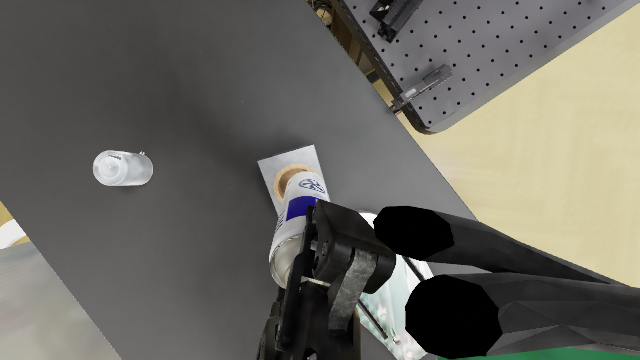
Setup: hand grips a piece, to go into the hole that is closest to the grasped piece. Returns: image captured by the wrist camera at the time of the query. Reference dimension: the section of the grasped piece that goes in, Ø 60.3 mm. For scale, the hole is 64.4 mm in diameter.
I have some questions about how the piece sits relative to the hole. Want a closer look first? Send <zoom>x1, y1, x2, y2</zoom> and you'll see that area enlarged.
<zoom>270, 130, 370, 230</zoom>
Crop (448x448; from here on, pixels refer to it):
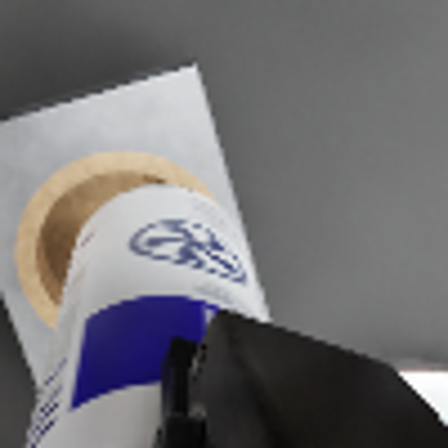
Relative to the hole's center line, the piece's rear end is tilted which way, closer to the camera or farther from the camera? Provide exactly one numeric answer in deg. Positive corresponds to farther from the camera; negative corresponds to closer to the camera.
1.4
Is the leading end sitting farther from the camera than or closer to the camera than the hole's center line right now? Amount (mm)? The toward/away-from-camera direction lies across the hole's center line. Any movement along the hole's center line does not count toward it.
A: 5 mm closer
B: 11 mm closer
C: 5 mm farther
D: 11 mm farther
A
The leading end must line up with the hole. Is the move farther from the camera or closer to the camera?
farther
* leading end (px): (161, 264)
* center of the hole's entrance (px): (124, 256)
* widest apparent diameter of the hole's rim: 176 px
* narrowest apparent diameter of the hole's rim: 165 px
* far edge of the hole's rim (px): (119, 337)
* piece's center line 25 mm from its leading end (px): (161, 292)
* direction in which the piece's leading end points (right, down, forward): [-0.07, -0.32, 0.95]
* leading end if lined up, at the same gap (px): (122, 275)
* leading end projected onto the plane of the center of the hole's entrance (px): (161, 246)
